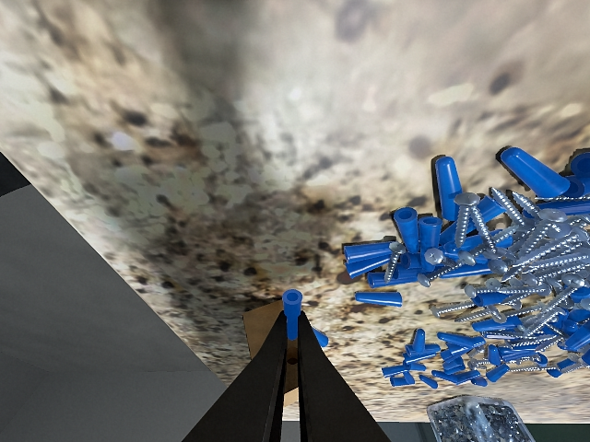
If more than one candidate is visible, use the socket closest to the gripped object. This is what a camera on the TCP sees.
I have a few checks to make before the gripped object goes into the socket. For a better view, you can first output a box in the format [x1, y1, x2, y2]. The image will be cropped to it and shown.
[240, 270, 340, 370]
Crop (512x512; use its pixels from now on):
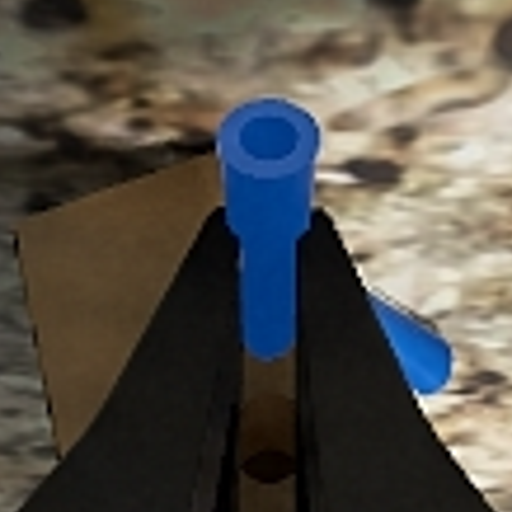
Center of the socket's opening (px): [270, 436]
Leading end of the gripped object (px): [268, 340]
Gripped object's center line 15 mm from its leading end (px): [268, 237]
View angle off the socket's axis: 18.6°
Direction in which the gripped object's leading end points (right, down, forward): [-0.01, 0.90, 0.43]
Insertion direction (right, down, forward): [-0.01, 0.79, 0.61]
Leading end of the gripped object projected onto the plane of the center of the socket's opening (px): [268, 406]
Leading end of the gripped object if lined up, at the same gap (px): [270, 372]
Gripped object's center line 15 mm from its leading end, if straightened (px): [268, 269]
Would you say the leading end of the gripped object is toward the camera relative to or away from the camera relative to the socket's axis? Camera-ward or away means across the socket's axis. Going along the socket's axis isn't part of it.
Away
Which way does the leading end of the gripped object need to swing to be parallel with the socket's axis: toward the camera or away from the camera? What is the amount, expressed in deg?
12.2° away
